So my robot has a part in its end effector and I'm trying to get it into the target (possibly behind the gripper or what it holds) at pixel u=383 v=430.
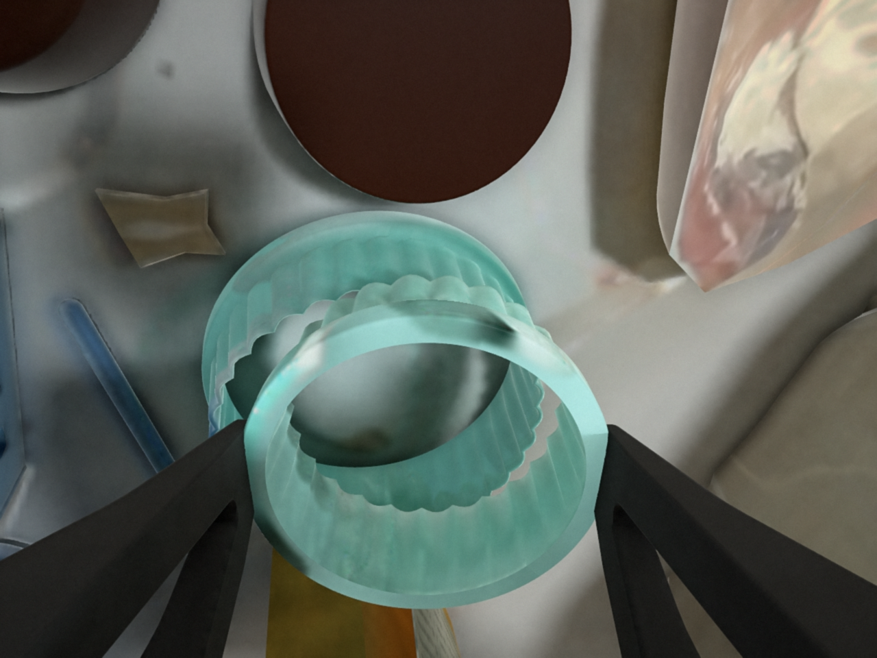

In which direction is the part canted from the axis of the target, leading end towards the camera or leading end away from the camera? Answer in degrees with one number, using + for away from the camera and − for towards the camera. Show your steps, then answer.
If it were straight, the part would be seen about 38° from end-on
It's seen about 35° from end-on
Its back end leans 38 - 35 = 3° towards the camera, so its leading end points away from the camera
So: +3
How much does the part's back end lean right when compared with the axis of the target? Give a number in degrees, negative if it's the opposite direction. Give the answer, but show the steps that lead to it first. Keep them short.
Leading end at (425, 407)
20 mm back along its center line: (426, 468)
If it were straight, that would be at (442, 471)
The difference has a component of 15.0 px left
At about 5.29 px/mm, that's 15.0 / 5.29 = 2.8 mm
Its back end leans asin(2.8 / 20) = 8° that way, so its leading end points right
So: -8
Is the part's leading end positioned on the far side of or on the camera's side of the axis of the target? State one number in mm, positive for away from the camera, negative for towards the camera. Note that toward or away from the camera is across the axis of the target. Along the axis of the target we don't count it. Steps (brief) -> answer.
Leading end at (425, 407), target at (383, 430)
Gap along the axis ≈ 12.4 mm
Pushed straight in, it lands at (417, 375)
Its miss has a component of 46.7 px towards the camera
Scale that way ≈ 3.34 px/mm
Offset = 46.7 / 3.34 = 14.0 mm
So: -14.0
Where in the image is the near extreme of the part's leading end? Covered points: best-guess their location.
(402, 274)
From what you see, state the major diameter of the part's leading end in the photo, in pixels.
288
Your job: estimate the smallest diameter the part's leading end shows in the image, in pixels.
241
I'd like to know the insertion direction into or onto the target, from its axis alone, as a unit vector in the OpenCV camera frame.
[-0.18, -0.50, 0.85]
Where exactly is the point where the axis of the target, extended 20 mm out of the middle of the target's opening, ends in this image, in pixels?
(393, 488)
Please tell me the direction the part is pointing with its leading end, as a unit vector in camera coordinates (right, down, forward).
[-0.03, -0.47, 0.88]
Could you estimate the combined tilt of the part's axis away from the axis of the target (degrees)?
9
